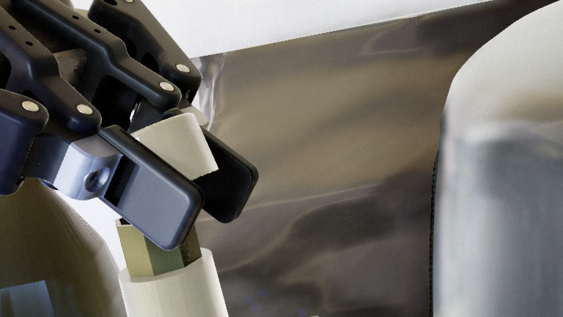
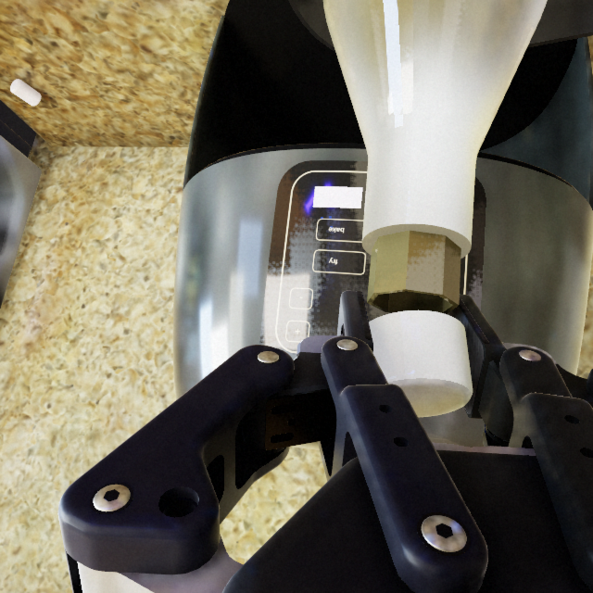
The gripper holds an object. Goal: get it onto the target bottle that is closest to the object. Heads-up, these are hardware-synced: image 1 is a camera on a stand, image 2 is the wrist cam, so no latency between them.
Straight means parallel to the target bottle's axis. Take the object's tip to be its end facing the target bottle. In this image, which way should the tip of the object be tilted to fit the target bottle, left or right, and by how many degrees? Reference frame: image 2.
Right, 8 degrees

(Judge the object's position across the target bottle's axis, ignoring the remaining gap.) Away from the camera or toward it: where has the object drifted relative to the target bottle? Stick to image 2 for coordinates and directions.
Away from it

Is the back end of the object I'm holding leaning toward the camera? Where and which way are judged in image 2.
Yes.

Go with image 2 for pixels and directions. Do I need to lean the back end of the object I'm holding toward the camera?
No.
